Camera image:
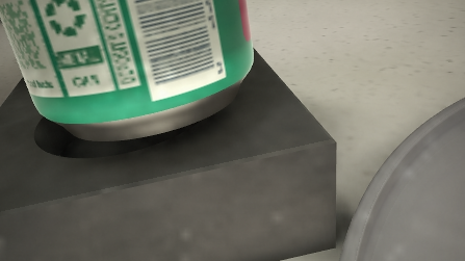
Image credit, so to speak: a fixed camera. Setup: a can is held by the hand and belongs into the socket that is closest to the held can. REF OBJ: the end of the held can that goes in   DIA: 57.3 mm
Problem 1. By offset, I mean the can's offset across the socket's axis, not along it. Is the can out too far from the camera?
No

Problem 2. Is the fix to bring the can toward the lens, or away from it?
Away from the lens, 16.8 mm.

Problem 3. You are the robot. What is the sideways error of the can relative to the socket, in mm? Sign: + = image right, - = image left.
+7.4 mm

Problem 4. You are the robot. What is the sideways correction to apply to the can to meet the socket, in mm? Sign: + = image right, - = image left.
-7.4 mm

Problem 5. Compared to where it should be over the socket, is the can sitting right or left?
right

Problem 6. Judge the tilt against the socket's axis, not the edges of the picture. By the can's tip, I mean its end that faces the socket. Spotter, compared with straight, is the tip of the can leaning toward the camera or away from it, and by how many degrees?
Toward the camera, 7.2°
